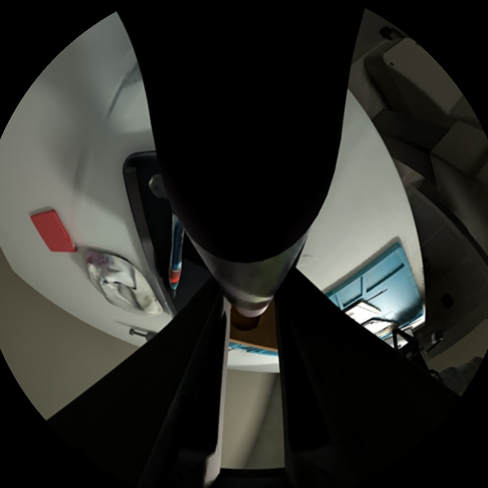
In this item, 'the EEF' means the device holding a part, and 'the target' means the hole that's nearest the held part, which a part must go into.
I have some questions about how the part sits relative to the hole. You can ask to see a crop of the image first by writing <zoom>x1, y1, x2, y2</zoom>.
<zoom>180, 210, 360, 390</zoom>
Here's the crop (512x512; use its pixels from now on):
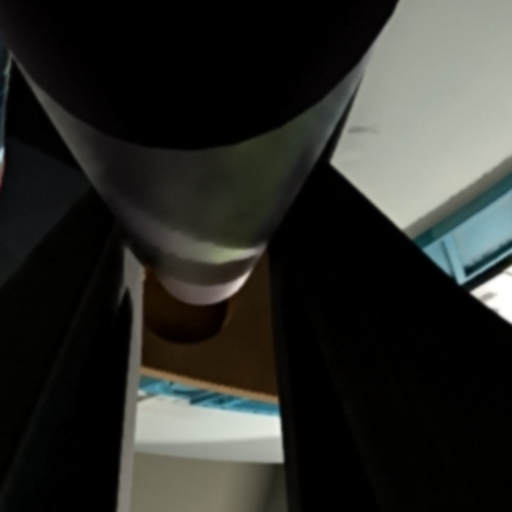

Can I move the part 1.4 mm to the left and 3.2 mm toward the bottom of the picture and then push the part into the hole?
Not yet. Swing the part's rear end 7 degrees to the right and 7 degrees toward the top of the picture, pivoting on its leading end. Then make that move, and guide it straight in.
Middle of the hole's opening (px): (185, 292)
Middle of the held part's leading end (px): (202, 254)
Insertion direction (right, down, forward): [-0.09, 0.56, 0.82]
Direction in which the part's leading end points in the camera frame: [0.04, 0.46, 0.89]

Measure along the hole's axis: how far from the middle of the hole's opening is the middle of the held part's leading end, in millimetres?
Hard to tell when looking along the axis: probably 11 to 23 mm. A look from the side would settle it.
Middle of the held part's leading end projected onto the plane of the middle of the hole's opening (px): (192, 277)
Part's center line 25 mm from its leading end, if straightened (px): (225, 199)
